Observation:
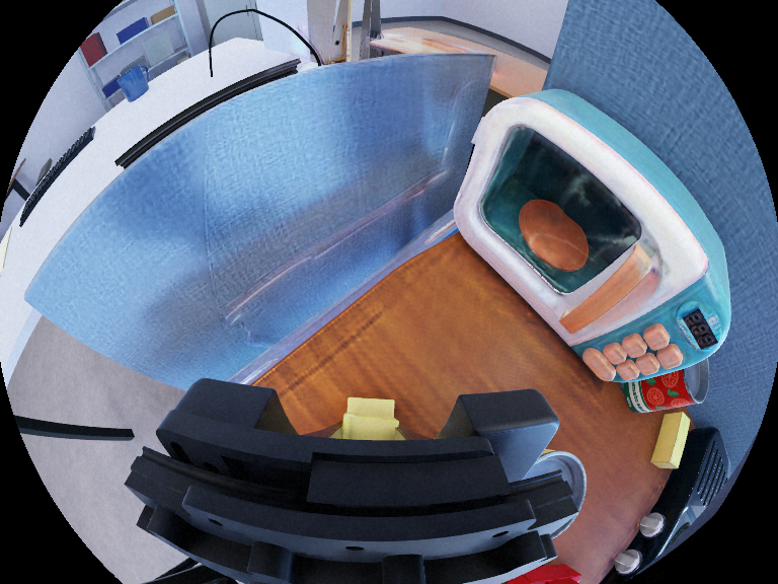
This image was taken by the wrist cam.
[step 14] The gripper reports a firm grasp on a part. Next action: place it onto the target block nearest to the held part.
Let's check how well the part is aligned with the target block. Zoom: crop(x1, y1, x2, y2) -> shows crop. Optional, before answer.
crop(320, 370, 450, 500)
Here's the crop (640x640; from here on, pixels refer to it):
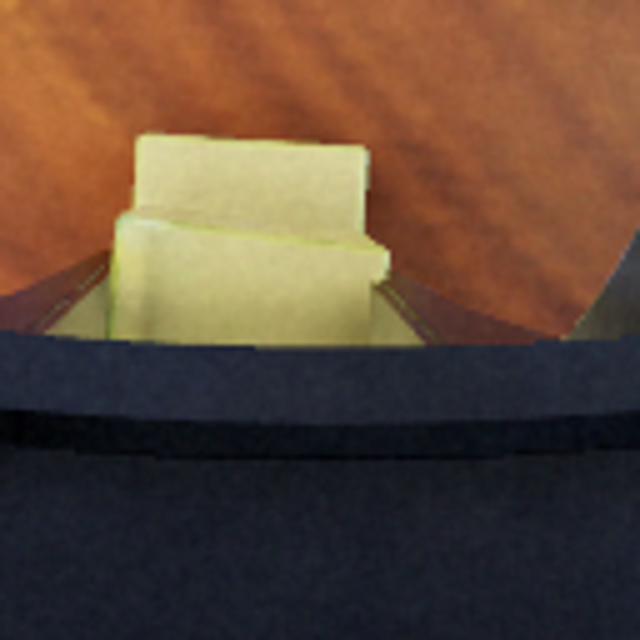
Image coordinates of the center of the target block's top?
(246, 250)
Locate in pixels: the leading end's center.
(239, 335)
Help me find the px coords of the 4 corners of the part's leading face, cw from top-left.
(139, 203), (366, 229), (341, 460), (112, 435)
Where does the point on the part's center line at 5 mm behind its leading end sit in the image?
(239, 340)
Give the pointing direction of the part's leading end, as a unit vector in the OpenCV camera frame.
[-0.07, 0.39, 0.92]
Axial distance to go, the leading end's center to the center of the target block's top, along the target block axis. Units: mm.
Hard to tell when looking along the axis: probably 0 to 4 mm. A look from the side would settle it.
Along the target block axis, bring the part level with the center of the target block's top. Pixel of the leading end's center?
(240, 334)
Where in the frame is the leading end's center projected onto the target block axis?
(246, 250)
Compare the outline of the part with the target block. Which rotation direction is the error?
Clockwise
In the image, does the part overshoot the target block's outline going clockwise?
Yes.
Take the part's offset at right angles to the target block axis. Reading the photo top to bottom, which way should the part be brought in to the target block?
Toward the top
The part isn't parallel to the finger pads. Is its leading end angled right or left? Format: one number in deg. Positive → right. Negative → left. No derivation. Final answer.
-0.1
